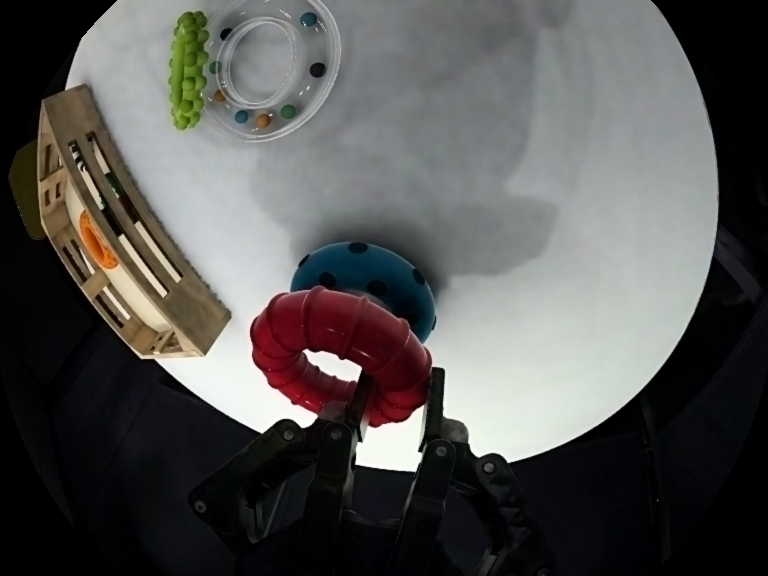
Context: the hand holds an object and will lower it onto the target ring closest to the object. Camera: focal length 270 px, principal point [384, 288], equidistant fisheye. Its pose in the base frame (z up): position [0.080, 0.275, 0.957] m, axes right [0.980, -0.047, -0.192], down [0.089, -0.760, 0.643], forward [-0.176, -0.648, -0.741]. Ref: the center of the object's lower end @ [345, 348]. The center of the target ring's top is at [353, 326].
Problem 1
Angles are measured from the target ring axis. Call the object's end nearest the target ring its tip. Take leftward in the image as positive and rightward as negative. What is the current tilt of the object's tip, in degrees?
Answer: -1.6°
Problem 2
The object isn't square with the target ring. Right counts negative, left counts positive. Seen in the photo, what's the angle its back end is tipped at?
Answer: 1.6°
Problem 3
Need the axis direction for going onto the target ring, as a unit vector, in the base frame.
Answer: [0.00, 0.00, -1.00]
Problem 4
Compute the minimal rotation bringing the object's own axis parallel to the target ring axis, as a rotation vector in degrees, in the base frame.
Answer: [4, 0, 0]
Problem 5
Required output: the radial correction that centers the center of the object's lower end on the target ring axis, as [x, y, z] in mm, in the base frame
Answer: [-2.3, -7.4, 0.0]
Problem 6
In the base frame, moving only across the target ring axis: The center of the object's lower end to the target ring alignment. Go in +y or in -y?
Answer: -y
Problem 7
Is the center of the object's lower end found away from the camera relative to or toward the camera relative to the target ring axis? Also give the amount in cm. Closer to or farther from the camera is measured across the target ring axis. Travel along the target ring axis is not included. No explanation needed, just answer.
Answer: toward, 0.77 cm
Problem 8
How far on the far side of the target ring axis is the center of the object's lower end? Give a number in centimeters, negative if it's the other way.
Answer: -0.77
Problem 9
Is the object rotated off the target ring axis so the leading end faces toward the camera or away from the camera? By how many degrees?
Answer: away, 3.5 degrees
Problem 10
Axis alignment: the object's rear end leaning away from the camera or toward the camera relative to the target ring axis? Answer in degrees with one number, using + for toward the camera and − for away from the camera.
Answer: 3.5
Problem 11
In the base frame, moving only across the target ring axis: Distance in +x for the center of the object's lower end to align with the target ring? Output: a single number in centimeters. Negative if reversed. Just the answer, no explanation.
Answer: -0.23
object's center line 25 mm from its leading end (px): [330, 385]
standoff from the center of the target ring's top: 2.20 cm
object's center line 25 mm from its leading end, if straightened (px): [331, 387]
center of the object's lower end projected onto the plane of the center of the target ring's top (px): [356, 319]
